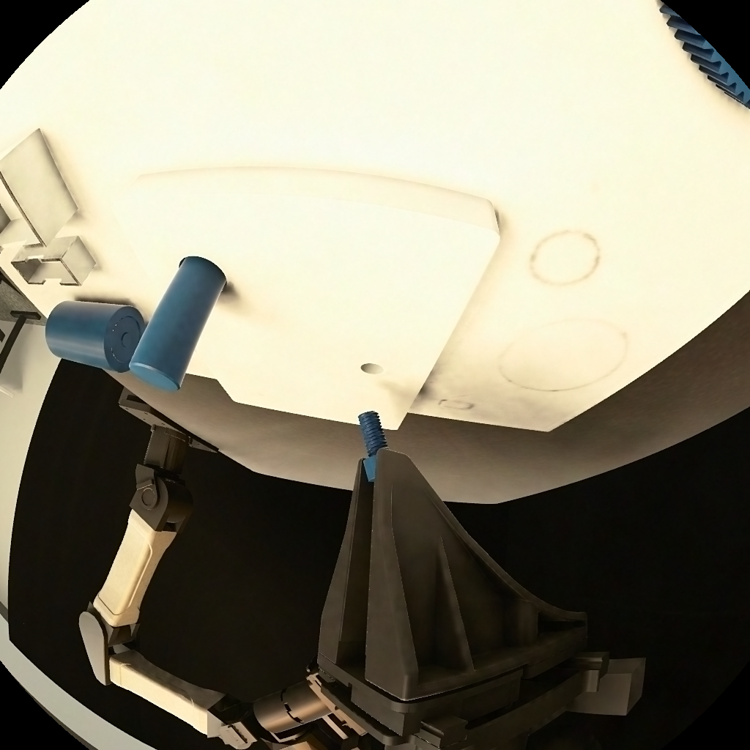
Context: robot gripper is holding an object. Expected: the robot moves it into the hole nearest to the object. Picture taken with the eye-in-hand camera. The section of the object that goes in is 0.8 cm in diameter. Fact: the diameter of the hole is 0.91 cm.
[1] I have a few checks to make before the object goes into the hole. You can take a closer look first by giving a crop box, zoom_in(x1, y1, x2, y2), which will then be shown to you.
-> zoom_in(290, 330, 410, 450)
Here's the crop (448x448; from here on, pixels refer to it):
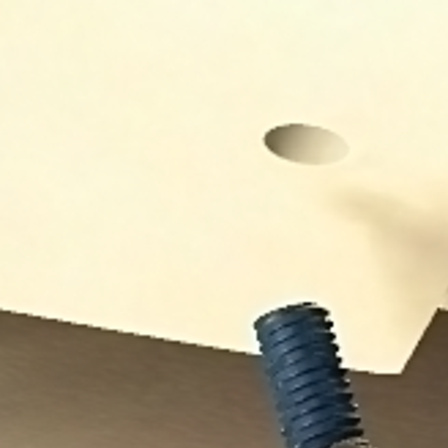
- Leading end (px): (290, 316)
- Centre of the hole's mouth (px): (306, 146)
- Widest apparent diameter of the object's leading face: 79 px
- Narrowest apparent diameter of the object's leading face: 25 px
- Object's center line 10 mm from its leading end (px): (315, 407)
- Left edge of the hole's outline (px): (263, 140)
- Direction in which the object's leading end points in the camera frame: [-0.26, -0.87, 0.42]
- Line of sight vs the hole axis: 62 degrees
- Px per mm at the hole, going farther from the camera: 4.3
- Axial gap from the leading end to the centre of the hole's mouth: 18 mm
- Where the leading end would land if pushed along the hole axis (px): (313, 162)

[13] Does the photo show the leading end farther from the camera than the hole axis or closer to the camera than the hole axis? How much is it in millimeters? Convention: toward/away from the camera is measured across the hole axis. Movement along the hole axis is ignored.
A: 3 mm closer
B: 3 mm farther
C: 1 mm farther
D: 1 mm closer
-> B

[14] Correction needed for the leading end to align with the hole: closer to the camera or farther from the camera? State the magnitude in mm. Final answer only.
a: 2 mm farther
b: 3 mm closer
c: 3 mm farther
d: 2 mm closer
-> b

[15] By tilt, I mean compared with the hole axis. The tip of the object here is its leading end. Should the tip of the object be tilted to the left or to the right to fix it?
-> The tip should be tilted to the right.

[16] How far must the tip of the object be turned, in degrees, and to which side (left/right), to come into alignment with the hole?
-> 23 degrees, right
